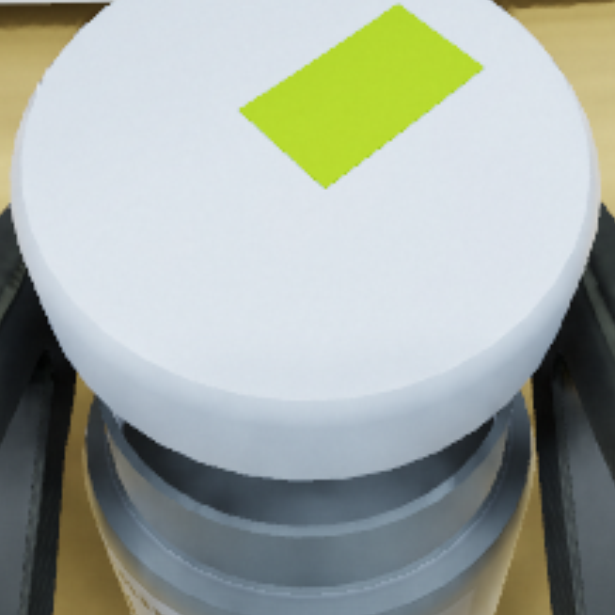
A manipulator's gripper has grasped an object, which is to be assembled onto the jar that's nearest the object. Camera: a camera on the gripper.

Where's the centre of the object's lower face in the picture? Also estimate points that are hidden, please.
(304, 232)
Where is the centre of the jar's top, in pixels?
(305, 355)
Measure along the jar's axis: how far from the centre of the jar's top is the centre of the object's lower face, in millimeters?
17.0 mm
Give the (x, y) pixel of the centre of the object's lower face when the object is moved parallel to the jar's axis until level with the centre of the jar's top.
(308, 350)
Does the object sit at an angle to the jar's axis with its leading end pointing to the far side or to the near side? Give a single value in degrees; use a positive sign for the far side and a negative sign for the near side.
12
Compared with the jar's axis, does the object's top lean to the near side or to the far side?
near side
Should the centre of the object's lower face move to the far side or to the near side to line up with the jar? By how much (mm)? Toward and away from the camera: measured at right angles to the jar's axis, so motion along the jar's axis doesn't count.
near side, 0.7 mm
